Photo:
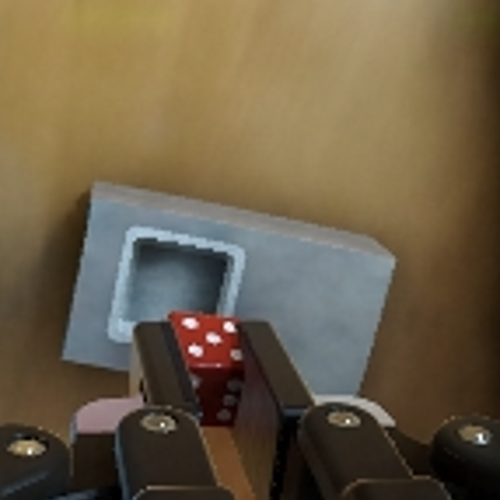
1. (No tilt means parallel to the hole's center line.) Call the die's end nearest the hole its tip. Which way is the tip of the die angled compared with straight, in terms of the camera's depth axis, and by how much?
Toward the camera, 21°

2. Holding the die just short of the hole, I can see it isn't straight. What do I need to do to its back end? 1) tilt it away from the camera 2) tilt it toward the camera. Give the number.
2

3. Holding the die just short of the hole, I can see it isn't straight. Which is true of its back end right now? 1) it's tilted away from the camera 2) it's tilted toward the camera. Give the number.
1

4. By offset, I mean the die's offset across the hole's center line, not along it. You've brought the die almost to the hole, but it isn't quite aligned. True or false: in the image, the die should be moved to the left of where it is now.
True

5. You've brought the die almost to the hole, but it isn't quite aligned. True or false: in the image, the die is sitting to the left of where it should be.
False

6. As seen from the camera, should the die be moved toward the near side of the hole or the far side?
near

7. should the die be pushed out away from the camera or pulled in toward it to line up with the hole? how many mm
pulled in toward the camera, 5 mm

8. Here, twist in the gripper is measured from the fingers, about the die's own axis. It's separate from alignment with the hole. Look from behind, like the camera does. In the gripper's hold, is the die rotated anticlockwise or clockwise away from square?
It's rotated clockwise by 7 degrees.

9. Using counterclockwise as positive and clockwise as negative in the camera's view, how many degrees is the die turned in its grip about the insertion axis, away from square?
-7°

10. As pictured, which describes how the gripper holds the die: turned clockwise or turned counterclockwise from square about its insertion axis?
It's held turned clockwise from square.
